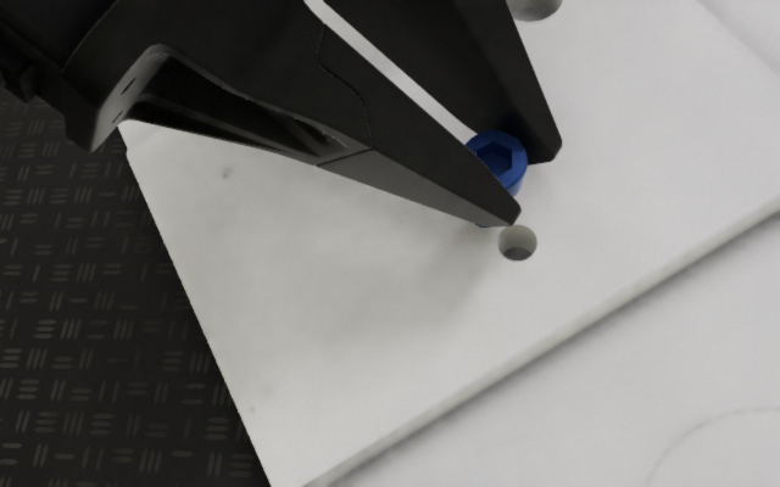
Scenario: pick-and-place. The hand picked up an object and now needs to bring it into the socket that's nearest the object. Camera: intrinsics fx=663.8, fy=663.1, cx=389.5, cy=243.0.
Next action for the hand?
Tilt the object's tail end 5° left and 4° away from the camera, pivoting on its bottom. Move the object 6.7 mm right and 5.6 mm towards the camera. Then guide it straight in.
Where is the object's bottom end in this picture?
(486, 211)
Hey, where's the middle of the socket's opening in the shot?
(517, 242)
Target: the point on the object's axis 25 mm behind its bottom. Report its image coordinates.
(493, 165)
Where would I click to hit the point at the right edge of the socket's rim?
(536, 241)
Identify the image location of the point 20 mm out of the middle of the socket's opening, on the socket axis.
(516, 205)
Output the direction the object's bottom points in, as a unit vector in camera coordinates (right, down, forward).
[0.08, 0.31, 0.95]
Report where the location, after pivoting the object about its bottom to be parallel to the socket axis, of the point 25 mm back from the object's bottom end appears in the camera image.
(480, 157)
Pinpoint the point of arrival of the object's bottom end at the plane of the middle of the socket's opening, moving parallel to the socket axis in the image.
(487, 222)
